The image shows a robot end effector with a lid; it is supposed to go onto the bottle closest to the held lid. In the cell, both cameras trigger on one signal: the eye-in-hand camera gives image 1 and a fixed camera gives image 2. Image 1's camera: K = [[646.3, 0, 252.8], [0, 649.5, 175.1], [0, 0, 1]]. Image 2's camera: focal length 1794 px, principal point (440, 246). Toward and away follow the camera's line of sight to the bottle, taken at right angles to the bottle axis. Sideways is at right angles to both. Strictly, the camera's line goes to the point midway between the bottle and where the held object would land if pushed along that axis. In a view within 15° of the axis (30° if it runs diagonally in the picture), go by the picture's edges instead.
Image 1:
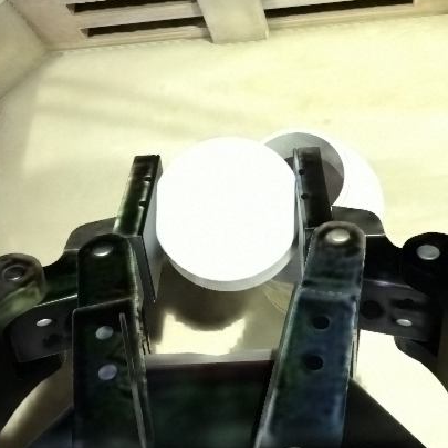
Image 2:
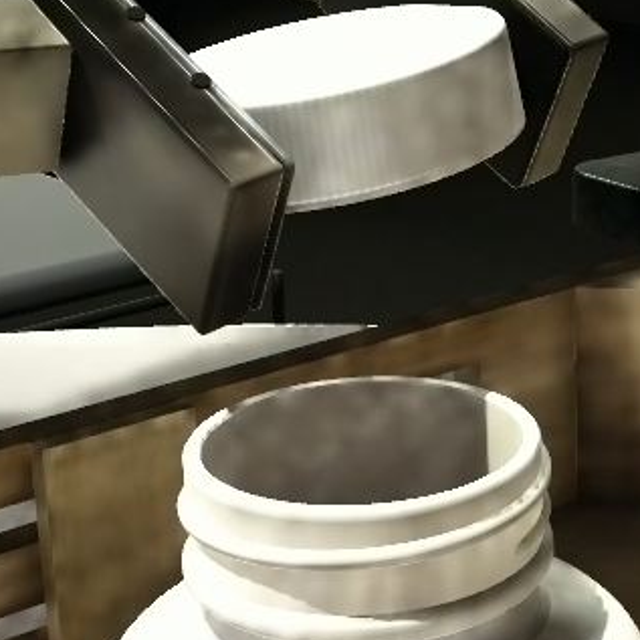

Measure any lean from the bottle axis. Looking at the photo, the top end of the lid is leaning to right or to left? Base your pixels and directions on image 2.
left

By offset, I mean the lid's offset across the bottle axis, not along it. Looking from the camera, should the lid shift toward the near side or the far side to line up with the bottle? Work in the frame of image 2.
Near side

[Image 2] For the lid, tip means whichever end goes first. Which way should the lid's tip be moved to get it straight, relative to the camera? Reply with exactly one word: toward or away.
toward

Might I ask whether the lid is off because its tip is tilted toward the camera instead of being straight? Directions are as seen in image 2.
No

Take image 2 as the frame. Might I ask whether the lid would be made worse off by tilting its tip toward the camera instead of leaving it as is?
No
